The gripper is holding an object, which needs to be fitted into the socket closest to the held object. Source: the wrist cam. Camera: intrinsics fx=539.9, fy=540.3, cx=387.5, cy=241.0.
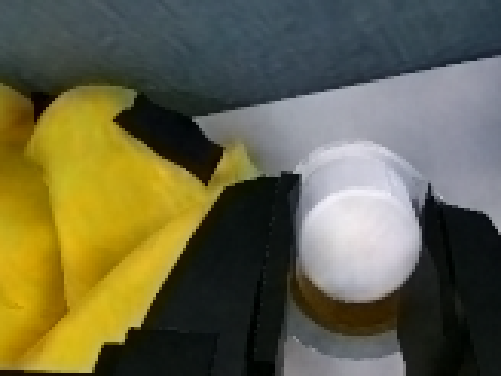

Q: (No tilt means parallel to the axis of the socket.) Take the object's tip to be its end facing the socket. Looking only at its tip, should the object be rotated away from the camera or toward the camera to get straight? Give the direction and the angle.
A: Away from the camera, 6°
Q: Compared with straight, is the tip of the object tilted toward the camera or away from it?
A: The tip is tilted 6° toward the camera.
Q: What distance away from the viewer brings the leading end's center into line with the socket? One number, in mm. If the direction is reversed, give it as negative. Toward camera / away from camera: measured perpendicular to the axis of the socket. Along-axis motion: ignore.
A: +14
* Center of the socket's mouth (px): [362, 266]
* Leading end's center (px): [351, 202]
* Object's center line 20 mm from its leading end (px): [358, 240]
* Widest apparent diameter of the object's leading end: 129 px
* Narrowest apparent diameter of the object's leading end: 122 px
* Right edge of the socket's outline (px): [426, 255]
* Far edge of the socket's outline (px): [372, 325]
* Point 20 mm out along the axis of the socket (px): [368, 304]
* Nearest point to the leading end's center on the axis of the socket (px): [362, 269]
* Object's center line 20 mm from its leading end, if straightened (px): [356, 228]
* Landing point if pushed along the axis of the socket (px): [351, 200]
